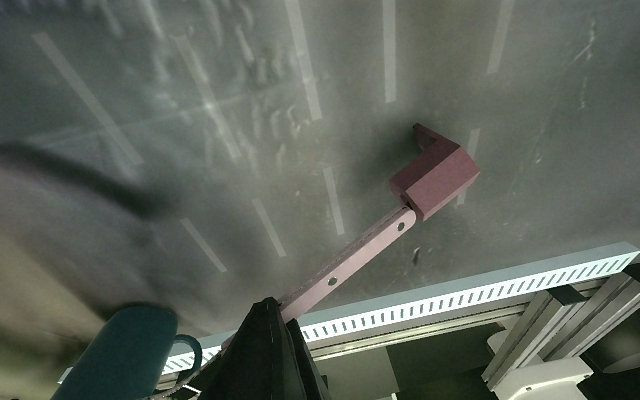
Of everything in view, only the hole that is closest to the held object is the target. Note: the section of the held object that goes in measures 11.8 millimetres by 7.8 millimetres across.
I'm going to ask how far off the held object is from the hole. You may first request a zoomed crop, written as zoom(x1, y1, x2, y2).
zoom(350, 170, 460, 280)
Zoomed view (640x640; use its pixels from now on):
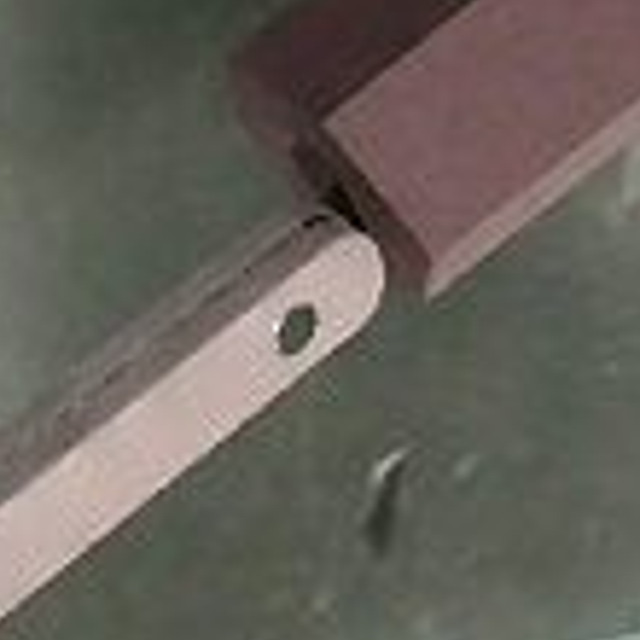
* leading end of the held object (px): x=353, y=241
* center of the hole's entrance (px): x=323, y=181
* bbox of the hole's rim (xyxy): [273, 123, 373, 239]
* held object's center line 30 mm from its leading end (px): x=113, y=433
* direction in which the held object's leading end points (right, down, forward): [0.80, -0.57, 0.17]
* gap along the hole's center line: 3.5 mm
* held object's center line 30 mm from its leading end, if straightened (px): x=106, y=438
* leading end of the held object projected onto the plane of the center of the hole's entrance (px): x=382, y=218
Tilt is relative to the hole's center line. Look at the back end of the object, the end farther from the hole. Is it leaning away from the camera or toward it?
Toward it
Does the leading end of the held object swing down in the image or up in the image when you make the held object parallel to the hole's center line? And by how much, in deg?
0°
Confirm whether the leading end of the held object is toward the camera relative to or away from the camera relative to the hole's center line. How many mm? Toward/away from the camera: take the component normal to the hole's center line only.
Can't tell exactly from this view: probably between 17.0 mm toward and 6.0 mm toward. I'd look again from closer, or from another side.
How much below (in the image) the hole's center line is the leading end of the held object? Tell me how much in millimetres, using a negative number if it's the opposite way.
6.2
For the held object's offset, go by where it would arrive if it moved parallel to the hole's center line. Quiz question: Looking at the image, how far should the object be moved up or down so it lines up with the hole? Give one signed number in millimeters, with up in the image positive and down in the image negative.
+6.2 mm
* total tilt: 15°
